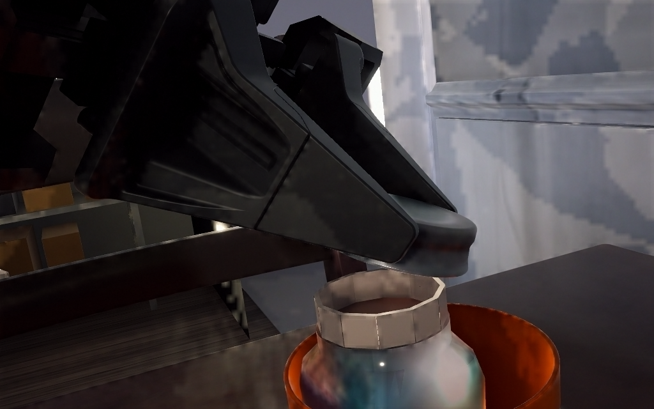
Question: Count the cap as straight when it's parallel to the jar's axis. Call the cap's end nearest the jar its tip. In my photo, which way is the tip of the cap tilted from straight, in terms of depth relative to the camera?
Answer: Toward the camera

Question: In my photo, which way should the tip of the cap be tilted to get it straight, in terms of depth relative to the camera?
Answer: Away from the camera

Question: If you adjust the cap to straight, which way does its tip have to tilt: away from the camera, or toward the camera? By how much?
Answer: Away from the camera, 3 degrees

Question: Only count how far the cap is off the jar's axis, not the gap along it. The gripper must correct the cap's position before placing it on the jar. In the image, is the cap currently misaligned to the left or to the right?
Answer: To the right

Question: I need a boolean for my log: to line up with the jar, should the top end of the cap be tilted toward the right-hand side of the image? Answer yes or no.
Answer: no

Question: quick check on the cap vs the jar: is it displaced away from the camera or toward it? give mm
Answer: away from the camera, 7.9 mm

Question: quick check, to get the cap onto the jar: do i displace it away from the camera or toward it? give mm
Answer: toward the camera, 7.9 mm

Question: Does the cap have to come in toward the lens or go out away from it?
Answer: in
